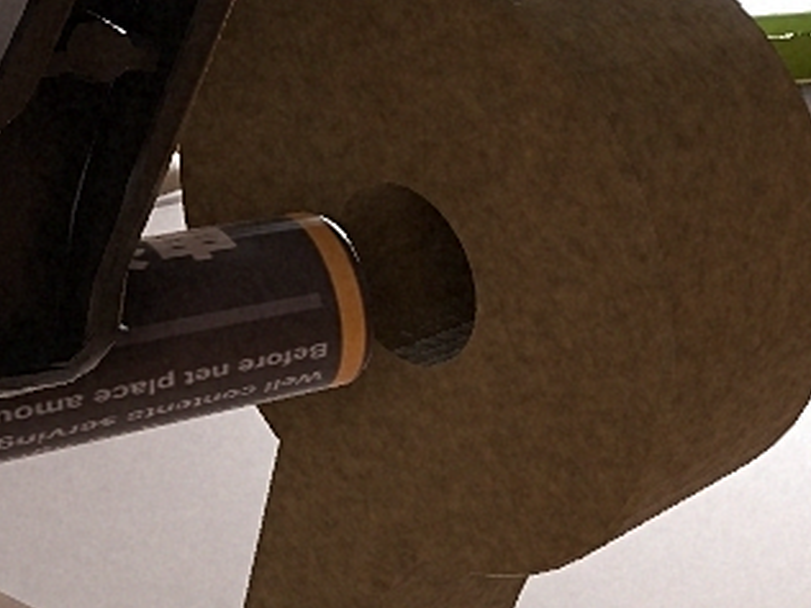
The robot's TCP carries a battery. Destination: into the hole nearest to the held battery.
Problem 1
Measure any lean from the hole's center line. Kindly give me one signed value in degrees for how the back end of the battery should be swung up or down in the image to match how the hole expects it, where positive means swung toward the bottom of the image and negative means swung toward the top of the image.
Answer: +7.2°
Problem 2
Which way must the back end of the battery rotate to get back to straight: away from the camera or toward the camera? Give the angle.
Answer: Toward the camera, 12.8°
